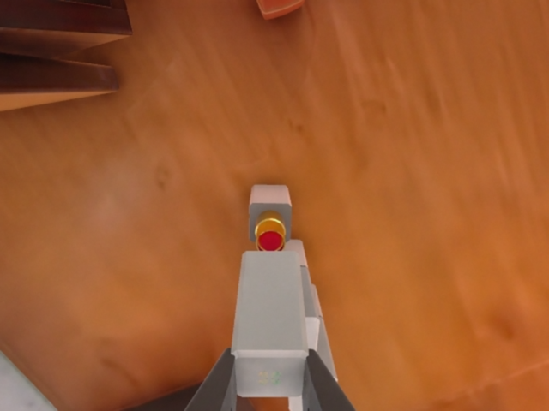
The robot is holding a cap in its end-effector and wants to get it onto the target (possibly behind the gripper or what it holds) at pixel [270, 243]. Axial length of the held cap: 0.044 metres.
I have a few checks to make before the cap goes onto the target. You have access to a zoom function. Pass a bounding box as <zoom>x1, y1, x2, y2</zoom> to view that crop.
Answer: <zoom>190, 181, 420, 411</zoom>
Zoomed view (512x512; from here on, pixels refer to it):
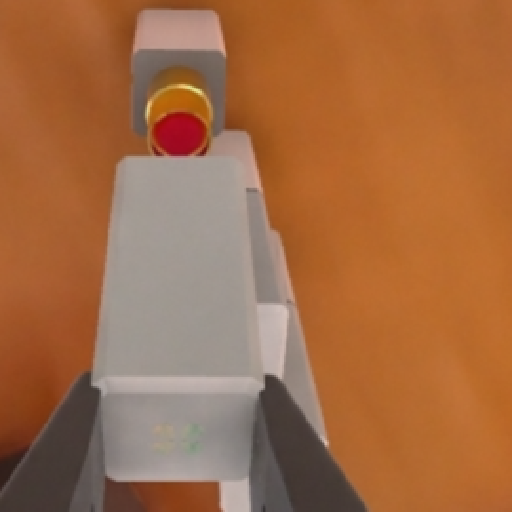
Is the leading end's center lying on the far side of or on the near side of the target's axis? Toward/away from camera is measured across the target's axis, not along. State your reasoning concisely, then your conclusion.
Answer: Leading end at (180, 203), target at (180, 139)
Gap along the axis ≈ 21.9 mm
Pushed straight on, it lands at (179, 148)
Its miss has a component of 8.5 px to the far side
Scale that way ≈ 4.48 px/mm
Offset = 8.5 / 4.48 = 1.9 mm
Answer: Far side
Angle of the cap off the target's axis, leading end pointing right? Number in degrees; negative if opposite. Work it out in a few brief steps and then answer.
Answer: Leading end at (180, 203)
30 mm back along its center line: (178, 347)
If it were straight, that would be at (182, 314)
The difference has a component of 4.4 px left
At about 7.08 px/mm, that's 4.4 / 7.08 = 0.6 mm
Its back end leans asin(0.6 / 30) = 1° that way, so its leading end points right
Answer: 1
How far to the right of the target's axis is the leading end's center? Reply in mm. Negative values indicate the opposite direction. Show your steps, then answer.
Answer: Leading end at (180, 203), target at (180, 139)
Gap along the axis ≈ 21.9 mm
Pushed straight on, it lands at (179, 148)
Its miss has a component of 1.2 px left
Scale that way ≈ 4.96 px/mm
Offset = 1.2 / 4.96 = 0.2 mm
Answer: -0.2
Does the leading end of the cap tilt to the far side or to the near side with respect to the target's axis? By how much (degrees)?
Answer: 12° to the near side
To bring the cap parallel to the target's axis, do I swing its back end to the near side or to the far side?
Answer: Near side
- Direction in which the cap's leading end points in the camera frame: [0.00, -0.52, 0.85]
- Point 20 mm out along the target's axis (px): (181, 188)
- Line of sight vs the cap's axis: 42°
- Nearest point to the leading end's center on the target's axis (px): (181, 194)
